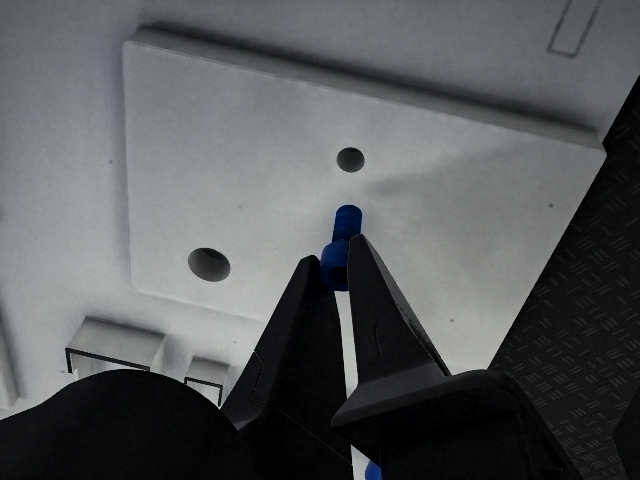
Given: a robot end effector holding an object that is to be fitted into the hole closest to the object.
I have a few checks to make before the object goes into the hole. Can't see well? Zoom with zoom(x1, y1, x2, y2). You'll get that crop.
zoom(260, 90, 430, 260)
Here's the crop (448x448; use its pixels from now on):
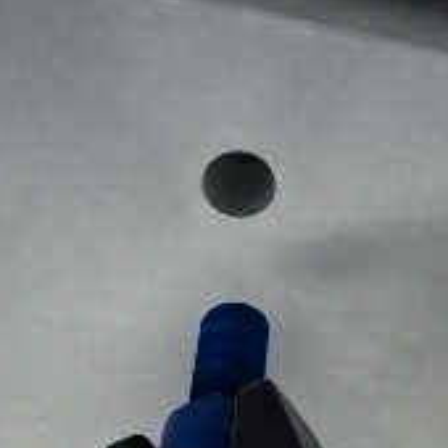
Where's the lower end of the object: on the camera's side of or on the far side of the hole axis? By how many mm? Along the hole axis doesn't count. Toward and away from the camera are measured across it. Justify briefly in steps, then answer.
Leading end at [235, 326], hole at [238, 185]
Gap along the axis ≈ 14.3 mm
Pushed straight in, it lands at [246, 263]
Its miss has a component of 75.1 px away from the camera
Scale that way ≈ 6.9 px/mm
Offset = 75.1 / 6.9 = 10.9 mm
Answer: Far side, 10.9 mm
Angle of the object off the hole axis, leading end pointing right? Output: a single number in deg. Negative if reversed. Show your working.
Leading end at [235, 326]
20 mm back along its center line: [221, 437]
If it were straight, that would be at [217, 429]
The difference has a component of 5.5 px right
At about 9.13 px/mm, that's 5.5 / 9.13 = 0.6 mm
Its rear end leans asin(0.6 / 20) = 2° that way, so its leading end points left
Answer: -2
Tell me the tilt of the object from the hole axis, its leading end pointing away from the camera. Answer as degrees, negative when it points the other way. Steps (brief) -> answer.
If it were straight, the object would be seen about 35° from end-on
It's seen about 38° from end-on
Its rear end leans 38 - 35 = 3° away from the camera, so its leading end points towards the camera
Answer: -3
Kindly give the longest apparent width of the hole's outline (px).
73 px
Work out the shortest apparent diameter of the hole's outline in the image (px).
63 px
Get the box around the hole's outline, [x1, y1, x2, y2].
[202, 152, 275, 216]
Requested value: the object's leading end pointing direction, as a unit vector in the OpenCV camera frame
[0.12, -0.65, 0.75]
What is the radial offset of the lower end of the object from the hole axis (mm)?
11.2 mm
